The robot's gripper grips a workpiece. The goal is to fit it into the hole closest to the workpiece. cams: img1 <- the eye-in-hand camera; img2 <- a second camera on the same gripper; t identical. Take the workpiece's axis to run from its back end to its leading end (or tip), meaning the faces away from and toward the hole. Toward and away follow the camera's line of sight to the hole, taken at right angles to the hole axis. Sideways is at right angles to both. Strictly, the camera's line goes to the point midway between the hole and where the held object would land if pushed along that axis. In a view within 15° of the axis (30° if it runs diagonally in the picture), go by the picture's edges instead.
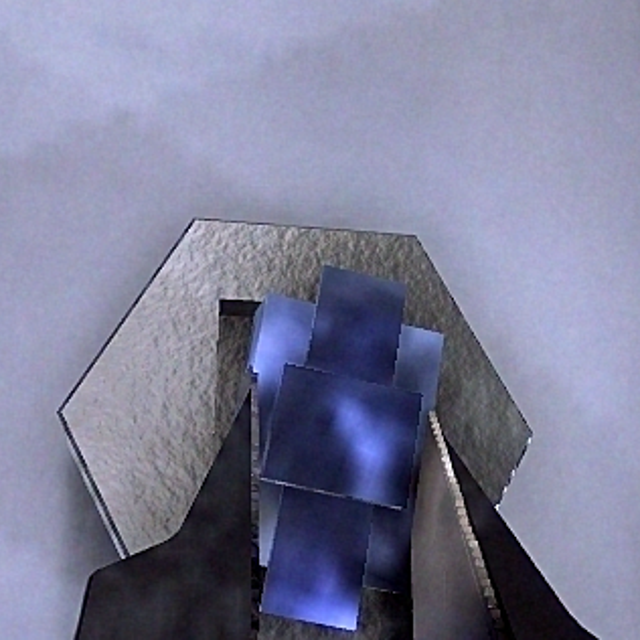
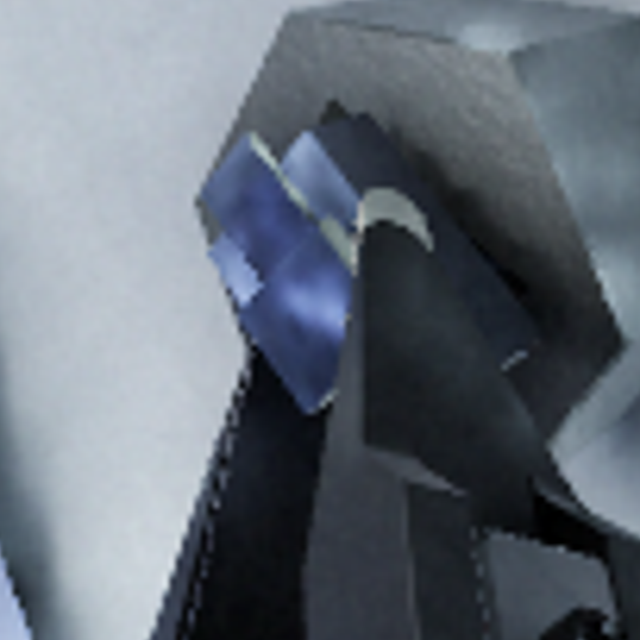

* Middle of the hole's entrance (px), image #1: (305, 423)
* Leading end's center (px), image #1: (316, 447)
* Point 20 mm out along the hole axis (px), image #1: (347, 391)
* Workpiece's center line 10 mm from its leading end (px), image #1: (338, 437)
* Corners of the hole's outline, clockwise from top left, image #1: (219, 298), (391, 309), (395, 554), (208, 549)
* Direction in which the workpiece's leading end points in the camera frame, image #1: [-0.18, 0.30, 0.94]
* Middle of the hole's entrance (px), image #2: (380, 262)
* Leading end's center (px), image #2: (396, 278)
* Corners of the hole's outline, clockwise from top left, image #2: (332, 96), (529, 290), (429, 432), (255, 239)
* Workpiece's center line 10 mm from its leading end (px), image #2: (329, 312)
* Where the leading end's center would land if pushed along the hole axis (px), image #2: (403, 274)
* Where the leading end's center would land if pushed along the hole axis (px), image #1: (314, 448)
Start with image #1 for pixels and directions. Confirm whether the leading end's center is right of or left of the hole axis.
Right
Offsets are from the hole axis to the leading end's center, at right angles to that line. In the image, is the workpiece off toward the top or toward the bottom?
Bottom
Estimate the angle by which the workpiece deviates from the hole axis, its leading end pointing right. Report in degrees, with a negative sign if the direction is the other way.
-1
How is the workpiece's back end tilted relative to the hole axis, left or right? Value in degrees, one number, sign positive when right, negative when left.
1
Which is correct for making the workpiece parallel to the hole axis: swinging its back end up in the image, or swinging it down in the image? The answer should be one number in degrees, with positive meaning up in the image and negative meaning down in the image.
1
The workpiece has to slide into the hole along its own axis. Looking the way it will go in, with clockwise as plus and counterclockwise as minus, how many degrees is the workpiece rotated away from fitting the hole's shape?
+9°
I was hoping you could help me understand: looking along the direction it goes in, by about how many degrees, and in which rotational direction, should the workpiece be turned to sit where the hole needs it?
9° counterclockwise
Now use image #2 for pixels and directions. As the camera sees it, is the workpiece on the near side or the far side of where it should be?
the near side
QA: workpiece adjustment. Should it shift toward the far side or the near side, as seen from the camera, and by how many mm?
Far side, 2 mm
